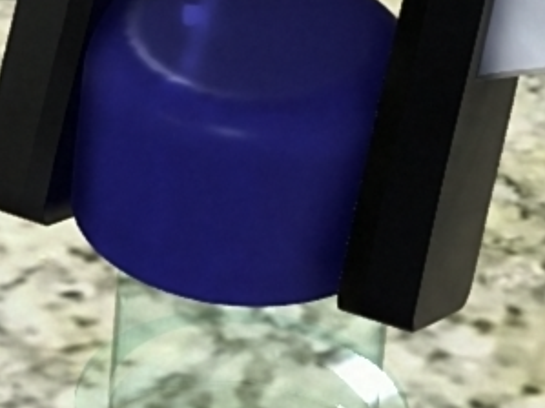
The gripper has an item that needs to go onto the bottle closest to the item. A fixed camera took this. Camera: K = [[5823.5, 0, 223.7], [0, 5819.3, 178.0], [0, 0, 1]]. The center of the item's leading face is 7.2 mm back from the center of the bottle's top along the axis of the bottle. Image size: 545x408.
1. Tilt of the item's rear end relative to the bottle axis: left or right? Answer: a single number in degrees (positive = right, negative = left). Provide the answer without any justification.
0

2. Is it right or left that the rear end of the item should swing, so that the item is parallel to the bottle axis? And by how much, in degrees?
0°

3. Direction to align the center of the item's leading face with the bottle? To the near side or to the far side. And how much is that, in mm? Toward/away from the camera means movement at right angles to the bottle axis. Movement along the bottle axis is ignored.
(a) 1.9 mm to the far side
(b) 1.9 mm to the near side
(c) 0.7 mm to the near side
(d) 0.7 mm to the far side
b

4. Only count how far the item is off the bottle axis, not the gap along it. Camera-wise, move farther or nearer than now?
Nearer

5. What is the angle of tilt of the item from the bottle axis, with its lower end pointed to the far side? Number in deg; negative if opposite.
1
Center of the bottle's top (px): (253, 287)
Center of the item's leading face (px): (239, 209)
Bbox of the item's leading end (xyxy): [70, 114, 408, 309]
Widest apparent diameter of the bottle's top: 275 px
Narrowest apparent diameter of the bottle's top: 157 px
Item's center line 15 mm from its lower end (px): (252, 75)
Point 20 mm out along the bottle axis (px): (270, 107)
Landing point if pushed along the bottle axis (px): (233, 274)
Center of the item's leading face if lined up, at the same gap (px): (259, 223)
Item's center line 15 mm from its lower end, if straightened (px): (251, 73)
